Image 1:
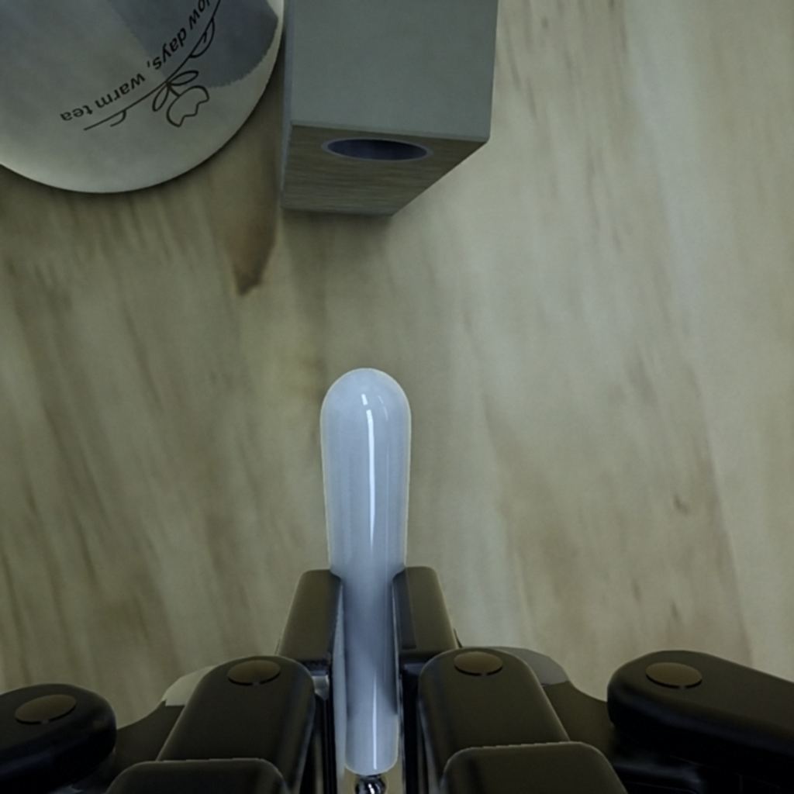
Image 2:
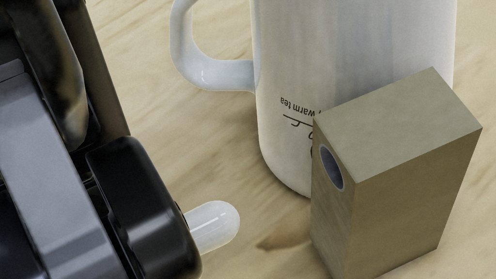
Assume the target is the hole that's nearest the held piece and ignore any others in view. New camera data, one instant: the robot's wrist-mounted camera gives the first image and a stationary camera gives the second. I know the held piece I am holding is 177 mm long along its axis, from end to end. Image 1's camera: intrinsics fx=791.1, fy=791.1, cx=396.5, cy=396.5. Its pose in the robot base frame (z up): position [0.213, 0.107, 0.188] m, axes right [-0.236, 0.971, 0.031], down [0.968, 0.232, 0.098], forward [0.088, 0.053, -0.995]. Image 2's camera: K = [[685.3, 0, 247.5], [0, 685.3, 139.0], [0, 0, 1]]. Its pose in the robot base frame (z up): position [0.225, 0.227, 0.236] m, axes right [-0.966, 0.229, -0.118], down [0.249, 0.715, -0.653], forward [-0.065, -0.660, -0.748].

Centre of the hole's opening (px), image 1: (377, 150)
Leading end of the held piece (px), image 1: (365, 368)
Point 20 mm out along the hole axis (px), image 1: (370, 291)
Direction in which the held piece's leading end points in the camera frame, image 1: [-0.01, -1.00, -0.05]
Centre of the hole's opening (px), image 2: (331, 167)
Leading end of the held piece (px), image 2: (237, 213)
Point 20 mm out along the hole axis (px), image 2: (271, 193)
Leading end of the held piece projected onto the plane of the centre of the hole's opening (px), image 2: (331, 172)
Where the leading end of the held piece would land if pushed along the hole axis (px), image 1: (375, 153)
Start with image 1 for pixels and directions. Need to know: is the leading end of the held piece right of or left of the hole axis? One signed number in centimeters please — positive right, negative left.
-0.03
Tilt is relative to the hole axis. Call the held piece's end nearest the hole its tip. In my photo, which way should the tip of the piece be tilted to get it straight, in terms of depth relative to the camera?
Toward the camera
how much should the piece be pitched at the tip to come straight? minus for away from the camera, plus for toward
+3°
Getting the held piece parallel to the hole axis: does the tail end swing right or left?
Left
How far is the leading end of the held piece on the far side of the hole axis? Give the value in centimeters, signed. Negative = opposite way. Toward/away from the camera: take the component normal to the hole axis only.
0.24
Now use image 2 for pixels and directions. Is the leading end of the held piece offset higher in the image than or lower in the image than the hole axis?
Lower
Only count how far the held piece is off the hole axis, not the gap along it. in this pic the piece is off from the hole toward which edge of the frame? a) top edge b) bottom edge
b
